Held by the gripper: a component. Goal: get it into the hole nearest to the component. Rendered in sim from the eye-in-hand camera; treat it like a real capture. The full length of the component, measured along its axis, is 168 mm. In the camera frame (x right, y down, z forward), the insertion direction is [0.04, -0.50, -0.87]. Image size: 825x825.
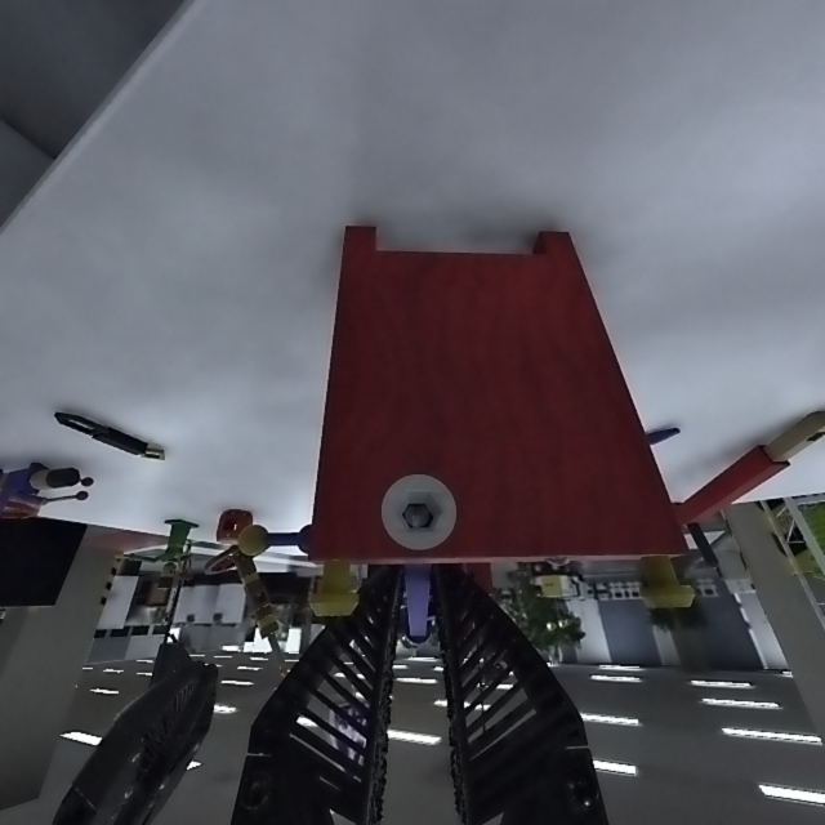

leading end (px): (416, 499)
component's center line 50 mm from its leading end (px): (417, 570)
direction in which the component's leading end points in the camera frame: [-0.01, -0.66, -0.75]
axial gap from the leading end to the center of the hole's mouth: 1.4 mm
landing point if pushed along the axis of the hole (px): (417, 498)
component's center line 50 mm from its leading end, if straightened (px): (409, 540)

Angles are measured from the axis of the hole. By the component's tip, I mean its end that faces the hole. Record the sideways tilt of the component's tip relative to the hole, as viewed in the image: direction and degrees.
Left, 6°

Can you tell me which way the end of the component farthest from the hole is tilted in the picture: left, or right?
Right

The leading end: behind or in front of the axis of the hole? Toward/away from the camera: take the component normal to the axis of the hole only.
behind

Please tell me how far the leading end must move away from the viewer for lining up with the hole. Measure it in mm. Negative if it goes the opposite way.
-4.6

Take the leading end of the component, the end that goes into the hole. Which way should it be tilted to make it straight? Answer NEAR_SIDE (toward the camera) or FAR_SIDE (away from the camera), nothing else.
NEAR_SIDE

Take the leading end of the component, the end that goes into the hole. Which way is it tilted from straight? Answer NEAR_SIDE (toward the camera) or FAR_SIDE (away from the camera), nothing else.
FAR_SIDE
